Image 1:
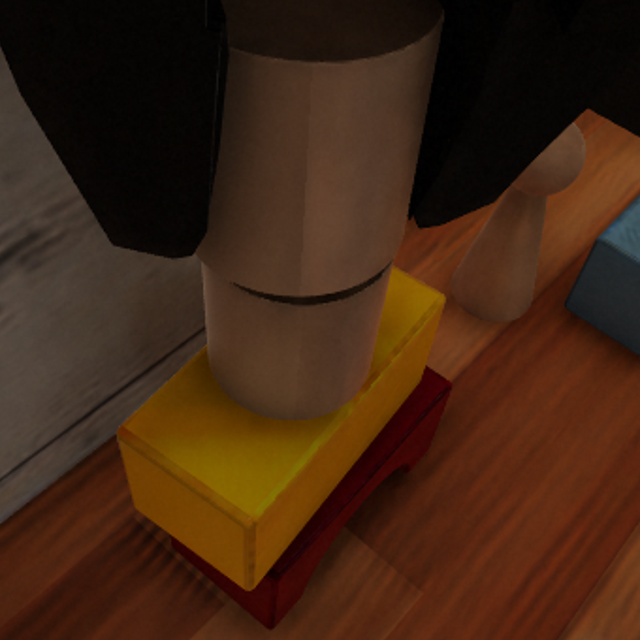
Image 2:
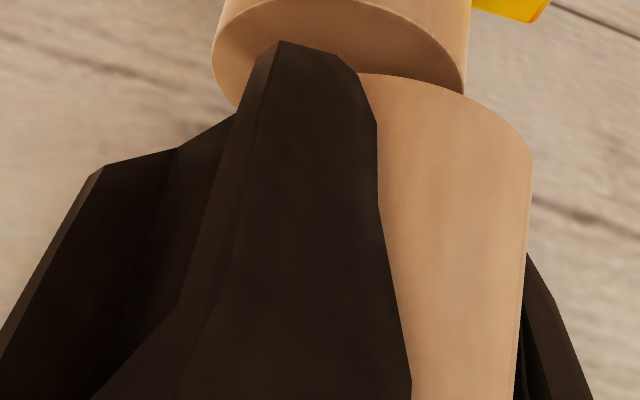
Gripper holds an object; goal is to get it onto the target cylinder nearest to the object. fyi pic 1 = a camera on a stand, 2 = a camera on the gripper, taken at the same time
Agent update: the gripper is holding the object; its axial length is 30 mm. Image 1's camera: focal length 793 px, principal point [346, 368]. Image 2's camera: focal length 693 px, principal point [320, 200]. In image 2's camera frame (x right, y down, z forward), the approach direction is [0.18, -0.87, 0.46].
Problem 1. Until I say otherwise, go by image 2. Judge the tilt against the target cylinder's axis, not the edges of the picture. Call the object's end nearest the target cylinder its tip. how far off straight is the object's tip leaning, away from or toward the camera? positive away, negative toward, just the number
-3°
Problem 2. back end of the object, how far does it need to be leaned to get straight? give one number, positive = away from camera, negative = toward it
-3°
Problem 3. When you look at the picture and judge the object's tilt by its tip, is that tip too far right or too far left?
The tip is too far right.
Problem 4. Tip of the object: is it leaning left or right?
Right.
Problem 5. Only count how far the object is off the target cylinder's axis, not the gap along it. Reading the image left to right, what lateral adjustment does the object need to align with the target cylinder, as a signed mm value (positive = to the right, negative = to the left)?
-7.0 mm
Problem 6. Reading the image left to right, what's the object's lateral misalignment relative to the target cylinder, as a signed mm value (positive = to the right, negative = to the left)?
+7.0 mm
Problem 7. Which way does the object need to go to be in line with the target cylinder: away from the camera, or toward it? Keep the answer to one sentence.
It needs to go away from the camera.
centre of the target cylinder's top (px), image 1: [299, 229]
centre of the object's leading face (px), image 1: [294, 218]
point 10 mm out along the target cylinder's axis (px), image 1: [304, 175]
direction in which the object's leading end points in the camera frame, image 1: [-0.08, 0.63, 0.77]
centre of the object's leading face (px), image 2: [388, 156]
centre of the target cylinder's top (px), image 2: [334, 89]
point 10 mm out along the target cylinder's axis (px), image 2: [318, 164]
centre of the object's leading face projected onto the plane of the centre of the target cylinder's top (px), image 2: [399, 88]
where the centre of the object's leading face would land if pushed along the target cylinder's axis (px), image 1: [290, 265]
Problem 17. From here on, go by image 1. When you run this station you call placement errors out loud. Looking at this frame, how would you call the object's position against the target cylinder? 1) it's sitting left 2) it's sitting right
1
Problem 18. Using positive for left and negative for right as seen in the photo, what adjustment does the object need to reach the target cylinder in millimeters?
-0.9 mm
